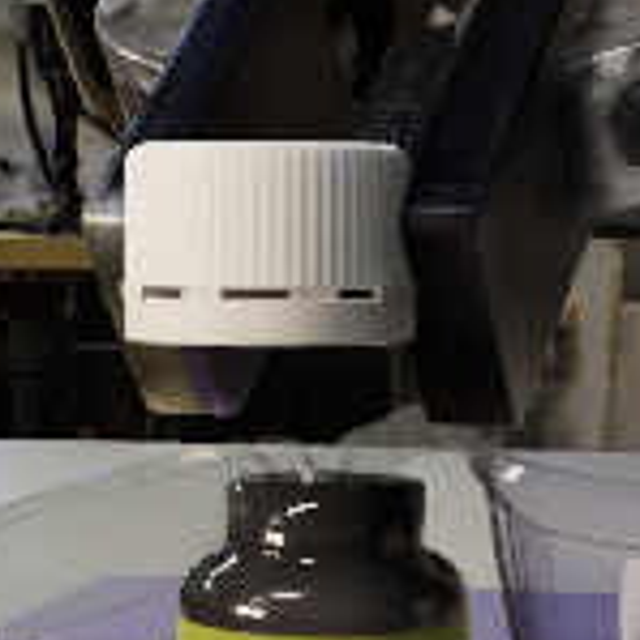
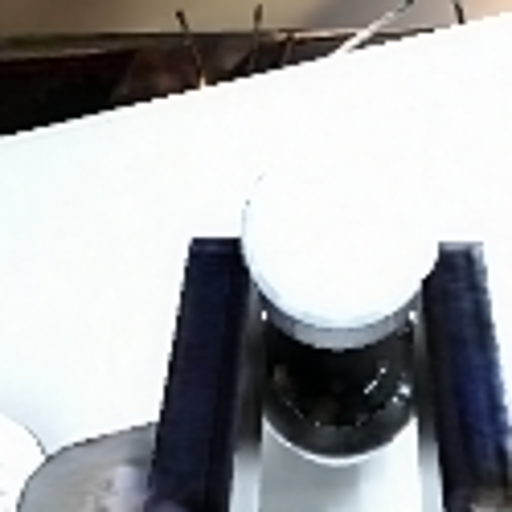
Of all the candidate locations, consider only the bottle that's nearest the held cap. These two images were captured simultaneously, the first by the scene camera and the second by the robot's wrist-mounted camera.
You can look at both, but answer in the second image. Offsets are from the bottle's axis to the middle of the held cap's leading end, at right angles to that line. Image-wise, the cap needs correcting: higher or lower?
Lower
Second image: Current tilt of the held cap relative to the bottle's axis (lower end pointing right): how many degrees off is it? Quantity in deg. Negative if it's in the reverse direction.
-1
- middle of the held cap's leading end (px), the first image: (271, 339)
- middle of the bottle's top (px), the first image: (325, 481)
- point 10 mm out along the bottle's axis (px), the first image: (325, 356)
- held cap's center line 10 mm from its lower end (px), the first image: (269, 201)
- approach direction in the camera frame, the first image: [-0.01, 0.97, 0.23]
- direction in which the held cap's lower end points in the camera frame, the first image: [0.00, 0.97, 0.22]
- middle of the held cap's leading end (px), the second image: (337, 256)
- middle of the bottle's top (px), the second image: (337, 359)
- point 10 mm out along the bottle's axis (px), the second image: (338, 351)
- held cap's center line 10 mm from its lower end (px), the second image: (338, 239)
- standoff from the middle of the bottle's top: 11.8 mm
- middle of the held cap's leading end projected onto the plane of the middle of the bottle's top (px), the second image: (337, 274)
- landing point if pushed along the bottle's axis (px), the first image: (271, 496)
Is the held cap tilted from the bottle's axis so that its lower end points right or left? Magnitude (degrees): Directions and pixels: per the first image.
0°
